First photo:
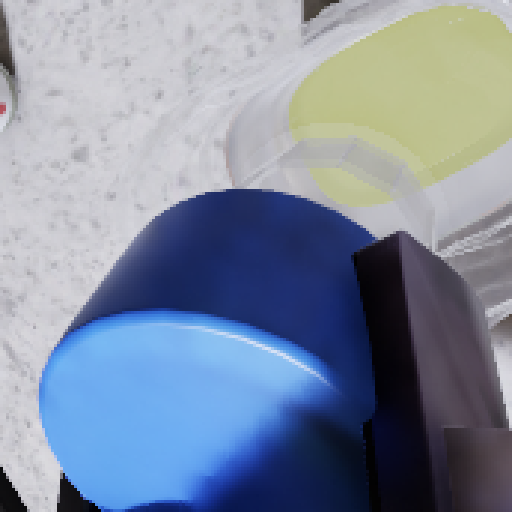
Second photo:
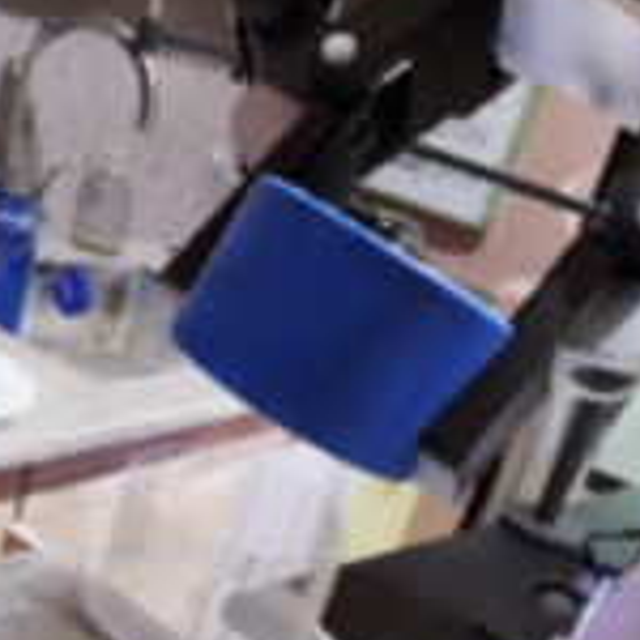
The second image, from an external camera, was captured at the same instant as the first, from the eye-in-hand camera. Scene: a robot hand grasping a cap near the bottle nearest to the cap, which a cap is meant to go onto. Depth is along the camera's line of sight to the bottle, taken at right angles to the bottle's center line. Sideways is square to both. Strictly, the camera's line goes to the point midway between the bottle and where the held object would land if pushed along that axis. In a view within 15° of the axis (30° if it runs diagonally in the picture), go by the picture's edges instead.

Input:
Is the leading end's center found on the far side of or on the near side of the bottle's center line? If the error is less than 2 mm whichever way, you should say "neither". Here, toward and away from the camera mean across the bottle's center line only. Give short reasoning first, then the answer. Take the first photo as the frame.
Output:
The first photo: leading end at (269, 323), bottle at (314, 274)
The second photo: leading end at (288, 405), bottle at (237, 497)
Let g be the gap along the axis, d the offset away from the first photo's camera, and s the offset to the right in the first photo
s ≈ -1.9 mm
In the first photo it looks 8.6 mm out along the axis: 0.35 g + 0.94 d + 0.02 s = 8.6
In the second photo it looks 15.1 mm out along the axis: 0.91 g + 0.05 d + 0.4 s = 15.1
Solving: g = 17.3 mm, d = 2.8 mm
So: Far side
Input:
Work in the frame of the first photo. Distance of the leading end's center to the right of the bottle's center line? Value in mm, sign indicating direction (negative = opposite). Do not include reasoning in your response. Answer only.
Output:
-1.9
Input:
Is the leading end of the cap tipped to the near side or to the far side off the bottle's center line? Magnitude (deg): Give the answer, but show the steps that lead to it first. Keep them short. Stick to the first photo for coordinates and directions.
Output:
If it were straight, the cap would be seen about 25° from end-on
It's seen about 41° from end-on
Its rear end leans 41 - 25 = 16° to the far side, so its leading end points to the near side
So: 16° to the near side
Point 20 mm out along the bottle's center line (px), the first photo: (288, 321)
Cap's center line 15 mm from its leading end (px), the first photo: (239, 400)
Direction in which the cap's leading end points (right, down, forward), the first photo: [0.22, -0.38, 0.90]
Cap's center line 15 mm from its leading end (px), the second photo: (343, 318)
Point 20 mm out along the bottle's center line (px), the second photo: (275, 379)
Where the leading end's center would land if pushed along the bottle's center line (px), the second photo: (255, 507)
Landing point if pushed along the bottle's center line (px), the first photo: (294, 282)
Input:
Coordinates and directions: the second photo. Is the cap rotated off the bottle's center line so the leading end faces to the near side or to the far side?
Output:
Near side
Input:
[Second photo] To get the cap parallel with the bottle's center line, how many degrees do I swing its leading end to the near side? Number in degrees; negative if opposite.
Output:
-8
